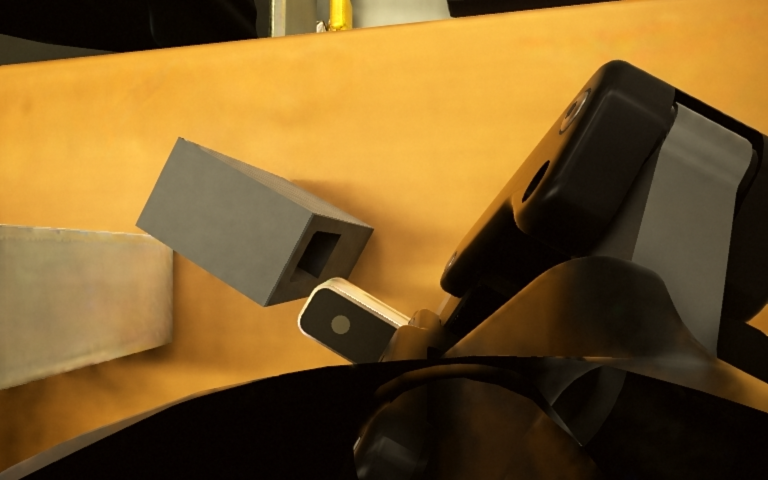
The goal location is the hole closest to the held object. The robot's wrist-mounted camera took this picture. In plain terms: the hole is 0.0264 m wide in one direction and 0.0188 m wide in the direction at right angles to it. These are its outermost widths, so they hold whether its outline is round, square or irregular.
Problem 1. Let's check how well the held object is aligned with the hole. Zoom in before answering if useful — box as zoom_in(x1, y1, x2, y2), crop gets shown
zoom_in(210, 170, 440, 400)
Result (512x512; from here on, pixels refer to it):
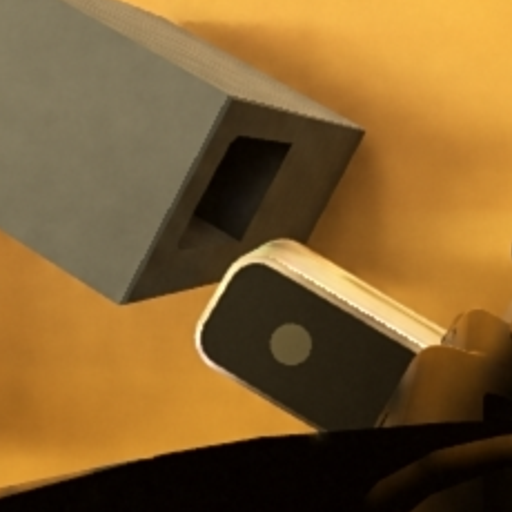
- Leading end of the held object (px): (229, 284)
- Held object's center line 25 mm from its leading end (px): (375, 371)
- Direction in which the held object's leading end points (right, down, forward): [-0.86, -0.51, 0.04]
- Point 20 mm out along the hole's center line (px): (347, 257)
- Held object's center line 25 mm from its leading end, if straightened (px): (374, 372)
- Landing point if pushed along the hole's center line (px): (188, 258)
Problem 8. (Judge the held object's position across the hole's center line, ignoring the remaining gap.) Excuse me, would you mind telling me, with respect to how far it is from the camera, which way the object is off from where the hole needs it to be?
Too near the camera
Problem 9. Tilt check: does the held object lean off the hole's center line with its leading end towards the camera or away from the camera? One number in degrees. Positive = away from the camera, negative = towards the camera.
-10
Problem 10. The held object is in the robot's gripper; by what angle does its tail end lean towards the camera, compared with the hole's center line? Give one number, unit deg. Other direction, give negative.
-10
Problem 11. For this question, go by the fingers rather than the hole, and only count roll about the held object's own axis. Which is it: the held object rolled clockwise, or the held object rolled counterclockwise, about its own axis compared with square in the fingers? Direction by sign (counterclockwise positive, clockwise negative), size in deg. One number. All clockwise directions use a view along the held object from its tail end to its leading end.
-2
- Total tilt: 10°
